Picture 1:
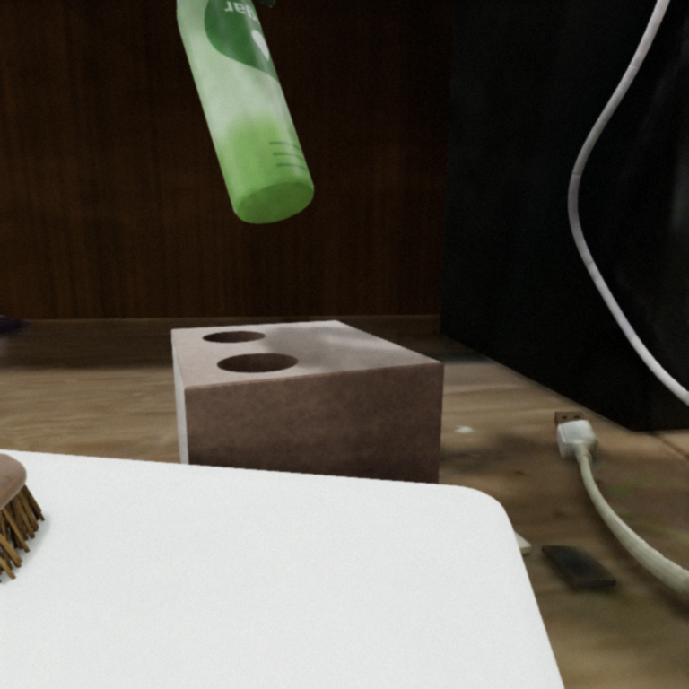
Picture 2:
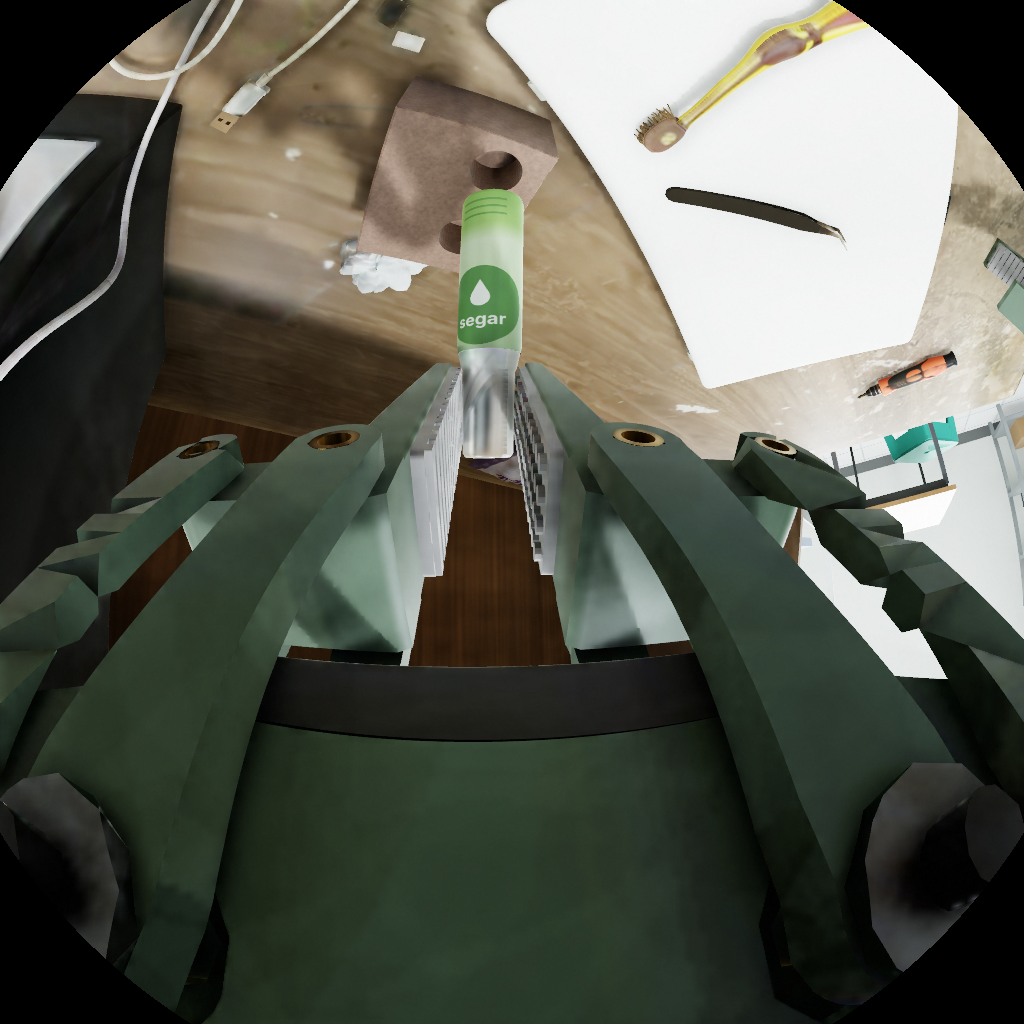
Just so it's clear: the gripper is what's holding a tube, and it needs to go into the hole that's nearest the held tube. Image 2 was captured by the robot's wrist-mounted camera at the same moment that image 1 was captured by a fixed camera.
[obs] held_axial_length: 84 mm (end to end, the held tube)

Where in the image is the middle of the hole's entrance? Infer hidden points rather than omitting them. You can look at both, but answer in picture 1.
(258, 362)

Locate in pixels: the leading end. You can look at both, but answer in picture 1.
(276, 206)

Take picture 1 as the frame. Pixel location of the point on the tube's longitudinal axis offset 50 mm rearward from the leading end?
(216, 19)

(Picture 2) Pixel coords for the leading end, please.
(493, 201)

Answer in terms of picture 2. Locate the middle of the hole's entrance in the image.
(495, 172)

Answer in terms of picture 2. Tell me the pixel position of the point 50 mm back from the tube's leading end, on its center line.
(492, 344)

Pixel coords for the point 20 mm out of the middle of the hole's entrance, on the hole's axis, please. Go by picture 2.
(494, 196)

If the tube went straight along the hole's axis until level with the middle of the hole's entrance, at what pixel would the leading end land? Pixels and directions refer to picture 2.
(494, 154)

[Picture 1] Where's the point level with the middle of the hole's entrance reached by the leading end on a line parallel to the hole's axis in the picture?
(280, 368)

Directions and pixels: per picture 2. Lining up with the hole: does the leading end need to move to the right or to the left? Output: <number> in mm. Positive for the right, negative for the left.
0

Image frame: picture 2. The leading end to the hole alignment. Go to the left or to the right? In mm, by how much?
0 mm

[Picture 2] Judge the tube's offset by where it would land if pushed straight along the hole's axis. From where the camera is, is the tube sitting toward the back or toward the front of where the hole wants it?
front

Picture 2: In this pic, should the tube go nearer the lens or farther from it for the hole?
Farther

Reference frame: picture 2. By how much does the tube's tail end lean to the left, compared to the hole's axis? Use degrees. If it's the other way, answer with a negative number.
-1.0

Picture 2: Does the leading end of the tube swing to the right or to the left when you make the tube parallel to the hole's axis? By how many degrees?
right, 1.0°

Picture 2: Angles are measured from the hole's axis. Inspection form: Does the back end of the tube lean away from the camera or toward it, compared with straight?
The back end leans 26.1° away from the camera.

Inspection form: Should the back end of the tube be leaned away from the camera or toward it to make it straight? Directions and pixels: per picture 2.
The back end should be leaned 26.1° toward the camera.

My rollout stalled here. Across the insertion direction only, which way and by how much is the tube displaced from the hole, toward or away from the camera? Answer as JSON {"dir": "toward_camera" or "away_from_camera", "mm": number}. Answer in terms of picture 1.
{"dir": "toward_camera", "mm": 7}

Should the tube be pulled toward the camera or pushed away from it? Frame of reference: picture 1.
pushed

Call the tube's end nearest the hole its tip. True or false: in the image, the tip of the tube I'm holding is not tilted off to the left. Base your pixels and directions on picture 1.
True
